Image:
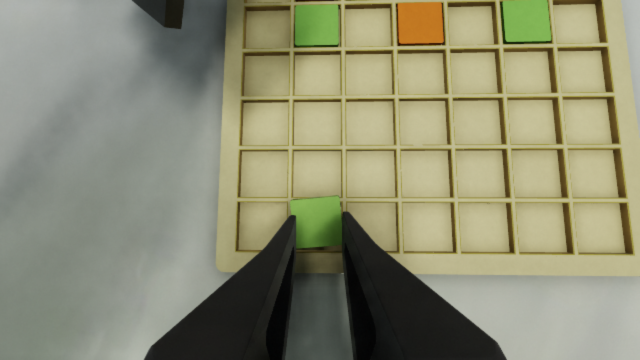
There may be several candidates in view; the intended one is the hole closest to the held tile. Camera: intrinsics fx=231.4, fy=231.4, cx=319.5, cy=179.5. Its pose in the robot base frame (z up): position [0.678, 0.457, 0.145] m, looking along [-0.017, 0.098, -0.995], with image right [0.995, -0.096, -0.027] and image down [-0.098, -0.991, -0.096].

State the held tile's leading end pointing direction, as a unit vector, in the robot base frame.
[0.05, 0.18, -0.98]
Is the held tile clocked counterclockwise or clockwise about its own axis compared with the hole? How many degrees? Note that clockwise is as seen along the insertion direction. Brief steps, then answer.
Across its leading end, its midline runs from (293, 222) to (341, 218)
Matched to the hole, that would run from (293, 220) to (341, 221)
So it's rolled about 5° counterclockwise
Final answer: counterclockwise, 5°
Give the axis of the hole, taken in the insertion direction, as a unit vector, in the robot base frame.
[0.00, 0.00, -1.00]
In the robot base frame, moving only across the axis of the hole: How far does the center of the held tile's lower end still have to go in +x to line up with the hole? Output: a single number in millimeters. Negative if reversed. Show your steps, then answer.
Move right ≈ -0.4 mm, along [1.00, -0.10, 0.00]
Move down in the image ≈ 3.4 mm, along [-0.10, -1.00, 0.00]
x: -0.4 × 1.0 + 3.4 × -0.1 = -0.7 mm
Final answer: -0.7
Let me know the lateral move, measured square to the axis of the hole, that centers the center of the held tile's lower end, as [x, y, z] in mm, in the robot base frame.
[-0.8, -3.4, 0.0]
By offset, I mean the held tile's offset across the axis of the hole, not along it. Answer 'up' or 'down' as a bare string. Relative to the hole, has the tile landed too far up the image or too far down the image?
up
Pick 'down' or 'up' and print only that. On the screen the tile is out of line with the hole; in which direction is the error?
up
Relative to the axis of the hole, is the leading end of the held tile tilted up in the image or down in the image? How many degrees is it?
Can't tell exactly from this view: somewhere between 19° up and 13° down. I'd look again from closer, or from another side.
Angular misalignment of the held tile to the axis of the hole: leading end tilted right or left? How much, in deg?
Can't tell exactly from this view: somewhere between 14° left and 18° right. A closer look or another angle would help.
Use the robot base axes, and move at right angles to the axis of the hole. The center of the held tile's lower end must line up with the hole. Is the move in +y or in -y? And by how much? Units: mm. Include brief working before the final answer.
Move right ≈ -0.4 mm, along [1.00, -0.10, 0.00]
Move down in the image ≈ 3.4 mm, along [-0.10, -1.00, 0.00]
y: -0.4 × -0.1 + 3.4 × -1.0 = -3.4 mm
Final answer: -y, 3.4 mm
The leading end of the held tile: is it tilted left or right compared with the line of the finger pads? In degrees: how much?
Hard to tell from this view: somewhere between 8° left and 23° right. I'd look again from closer, or from another side.
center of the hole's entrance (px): (316, 226)
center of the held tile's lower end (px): (317, 220)
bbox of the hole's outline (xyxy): [291, 202, 342, 252]
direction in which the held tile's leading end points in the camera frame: [0.05, -0.09, 0.99]
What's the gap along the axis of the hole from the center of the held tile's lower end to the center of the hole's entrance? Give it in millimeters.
Unclear from nearly end-on: about 0 to 10 mm. A look from the side would help.
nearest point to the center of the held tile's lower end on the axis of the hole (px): (316, 227)
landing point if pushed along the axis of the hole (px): (317, 220)
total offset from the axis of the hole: 3.4 mm
